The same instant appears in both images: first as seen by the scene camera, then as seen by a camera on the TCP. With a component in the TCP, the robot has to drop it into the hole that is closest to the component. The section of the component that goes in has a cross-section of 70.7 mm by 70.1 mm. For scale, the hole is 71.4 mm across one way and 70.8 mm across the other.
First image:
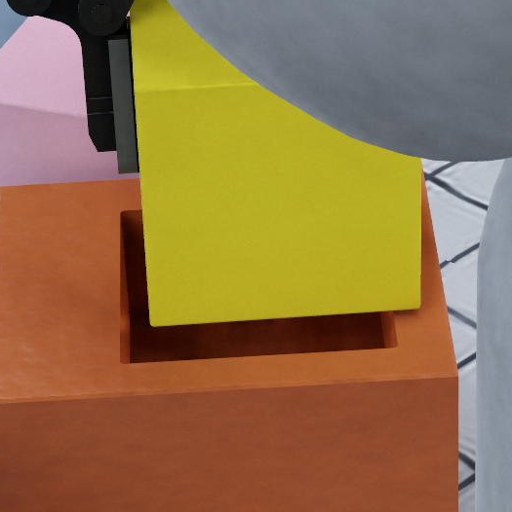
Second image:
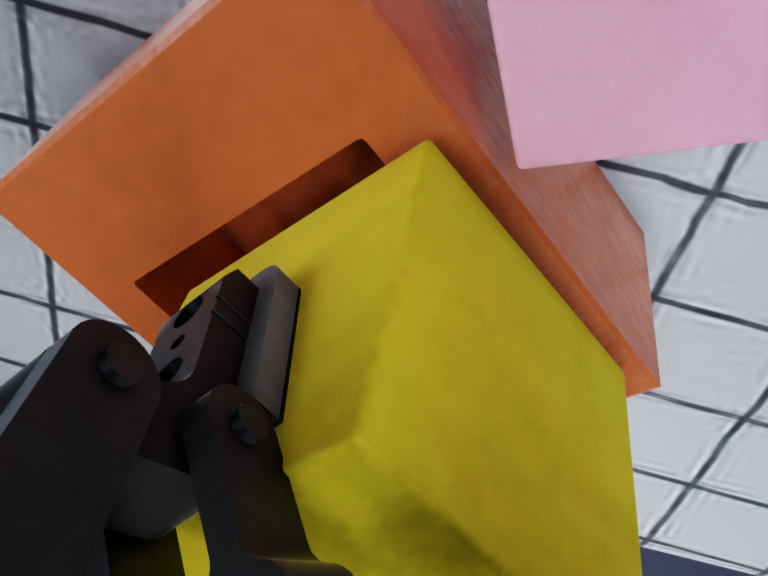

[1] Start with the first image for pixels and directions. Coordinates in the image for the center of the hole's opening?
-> (253, 276)
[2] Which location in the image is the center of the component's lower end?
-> (276, 245)
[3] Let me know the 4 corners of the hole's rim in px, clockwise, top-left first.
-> (120, 210), (376, 195), (398, 347), (120, 364)
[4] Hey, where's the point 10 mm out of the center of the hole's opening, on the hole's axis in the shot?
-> (251, 245)
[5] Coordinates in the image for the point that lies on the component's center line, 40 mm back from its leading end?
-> (271, 118)
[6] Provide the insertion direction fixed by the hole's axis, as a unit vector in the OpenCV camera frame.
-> [0.06, 0.80, 0.59]
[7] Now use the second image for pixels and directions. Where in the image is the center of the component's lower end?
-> (402, 330)
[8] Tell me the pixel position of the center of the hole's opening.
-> (342, 327)
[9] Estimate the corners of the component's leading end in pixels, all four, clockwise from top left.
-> (188, 289), (429, 134), (625, 371), (384, 464)
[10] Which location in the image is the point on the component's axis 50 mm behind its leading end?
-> (360, 521)
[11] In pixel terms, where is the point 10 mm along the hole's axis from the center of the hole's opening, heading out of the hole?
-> (332, 358)
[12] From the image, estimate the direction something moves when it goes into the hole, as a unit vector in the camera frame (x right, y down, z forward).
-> [0.18, -0.64, 0.75]
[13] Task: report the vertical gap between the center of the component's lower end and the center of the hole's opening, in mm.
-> 1.0 mm
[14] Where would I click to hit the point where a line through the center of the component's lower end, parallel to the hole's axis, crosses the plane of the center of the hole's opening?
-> (403, 327)
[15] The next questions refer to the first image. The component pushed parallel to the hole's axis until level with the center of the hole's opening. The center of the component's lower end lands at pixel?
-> (276, 247)
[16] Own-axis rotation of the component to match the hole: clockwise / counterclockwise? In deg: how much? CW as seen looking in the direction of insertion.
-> Clockwise, 1°
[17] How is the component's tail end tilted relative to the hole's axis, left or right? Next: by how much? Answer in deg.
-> 0°
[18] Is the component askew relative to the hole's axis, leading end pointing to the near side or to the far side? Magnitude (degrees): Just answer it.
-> Near side, 1°
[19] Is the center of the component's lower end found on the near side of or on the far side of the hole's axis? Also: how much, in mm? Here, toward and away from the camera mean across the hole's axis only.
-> Far side, 12.8 mm
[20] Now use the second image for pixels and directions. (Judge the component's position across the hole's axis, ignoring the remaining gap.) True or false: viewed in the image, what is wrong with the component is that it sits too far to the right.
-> True
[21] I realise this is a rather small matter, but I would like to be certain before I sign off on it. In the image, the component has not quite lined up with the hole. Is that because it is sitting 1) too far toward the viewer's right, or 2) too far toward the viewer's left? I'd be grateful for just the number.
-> 1
